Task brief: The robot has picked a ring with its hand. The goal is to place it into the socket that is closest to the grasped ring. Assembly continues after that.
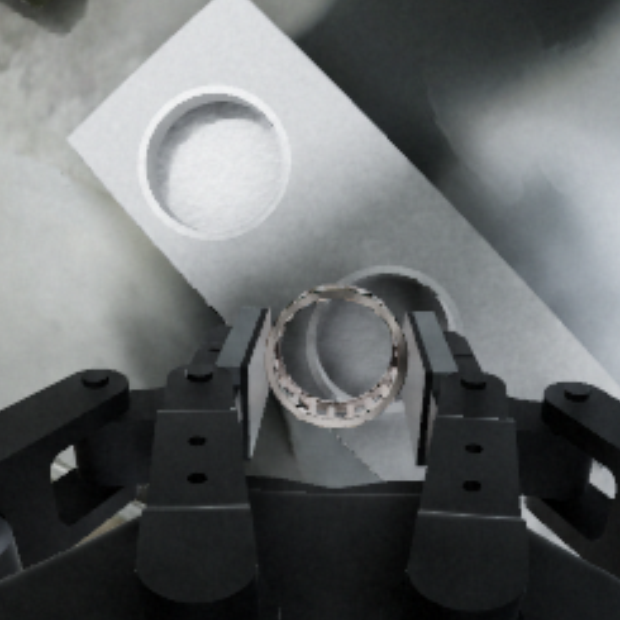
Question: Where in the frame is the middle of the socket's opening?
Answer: [386, 344]
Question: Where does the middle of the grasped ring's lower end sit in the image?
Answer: [336, 347]
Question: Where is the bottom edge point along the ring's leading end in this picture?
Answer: [336, 409]
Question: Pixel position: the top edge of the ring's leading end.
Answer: [336, 283]
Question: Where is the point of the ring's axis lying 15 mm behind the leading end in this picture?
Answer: [336, 357]
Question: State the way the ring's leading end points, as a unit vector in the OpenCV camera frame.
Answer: [0.04, 0.12, 0.99]
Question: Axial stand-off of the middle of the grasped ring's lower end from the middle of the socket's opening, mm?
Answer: Unclear from nearly end-on: about 0 to 13 mm. A look from the side would settle it.
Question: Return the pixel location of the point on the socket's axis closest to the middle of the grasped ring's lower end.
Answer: [387, 346]
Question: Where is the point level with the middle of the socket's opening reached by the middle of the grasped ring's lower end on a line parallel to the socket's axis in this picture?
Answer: [336, 345]
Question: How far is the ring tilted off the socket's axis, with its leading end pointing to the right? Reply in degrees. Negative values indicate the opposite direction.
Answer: 0
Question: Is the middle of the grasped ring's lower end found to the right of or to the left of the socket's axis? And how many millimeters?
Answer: left, 13.2 mm
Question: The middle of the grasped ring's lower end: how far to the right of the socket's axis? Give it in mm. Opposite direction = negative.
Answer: -13.2
